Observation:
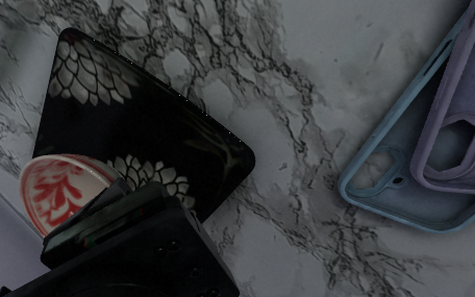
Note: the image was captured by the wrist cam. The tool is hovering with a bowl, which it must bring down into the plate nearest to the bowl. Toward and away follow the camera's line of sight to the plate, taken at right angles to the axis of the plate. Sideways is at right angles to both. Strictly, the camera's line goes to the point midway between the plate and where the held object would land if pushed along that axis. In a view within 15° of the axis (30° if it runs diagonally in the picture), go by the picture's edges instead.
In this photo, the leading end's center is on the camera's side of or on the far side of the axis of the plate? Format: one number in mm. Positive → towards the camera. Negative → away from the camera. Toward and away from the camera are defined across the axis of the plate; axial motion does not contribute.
-17.8
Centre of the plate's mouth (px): (116, 171)
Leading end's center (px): (106, 184)
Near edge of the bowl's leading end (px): (119, 172)
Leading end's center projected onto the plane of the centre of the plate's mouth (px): (108, 182)
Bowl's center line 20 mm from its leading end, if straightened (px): (95, 193)
